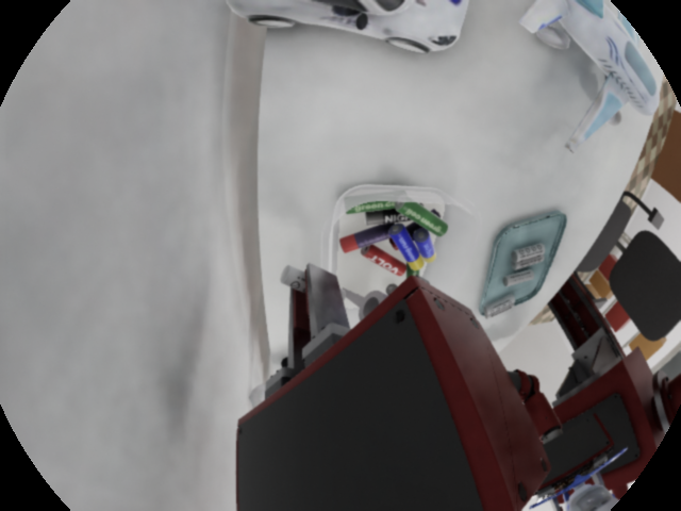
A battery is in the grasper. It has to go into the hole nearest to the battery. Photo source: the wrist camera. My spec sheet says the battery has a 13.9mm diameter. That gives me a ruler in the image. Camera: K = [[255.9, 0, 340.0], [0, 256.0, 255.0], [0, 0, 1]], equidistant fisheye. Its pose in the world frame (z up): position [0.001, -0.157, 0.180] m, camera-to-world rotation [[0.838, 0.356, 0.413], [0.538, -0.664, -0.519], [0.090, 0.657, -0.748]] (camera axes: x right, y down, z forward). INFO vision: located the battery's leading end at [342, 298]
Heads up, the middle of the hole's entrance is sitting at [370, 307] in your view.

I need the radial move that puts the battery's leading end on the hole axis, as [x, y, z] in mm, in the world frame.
[-0.2, -2.7, -5.3]
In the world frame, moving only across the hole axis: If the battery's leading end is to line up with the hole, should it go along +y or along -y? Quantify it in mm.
3 mm -y
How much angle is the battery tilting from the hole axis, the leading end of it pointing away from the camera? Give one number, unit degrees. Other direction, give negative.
0
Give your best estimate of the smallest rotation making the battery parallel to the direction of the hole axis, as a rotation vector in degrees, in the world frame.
[0, 1, 0]
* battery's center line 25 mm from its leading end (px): [314, 286]
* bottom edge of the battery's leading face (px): [338, 306]
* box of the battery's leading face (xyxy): [337, 290, 347, 306]
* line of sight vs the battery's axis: 59°
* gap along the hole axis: 34 mm
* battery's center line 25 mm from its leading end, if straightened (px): [314, 287]
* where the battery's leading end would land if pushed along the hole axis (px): [373, 311]
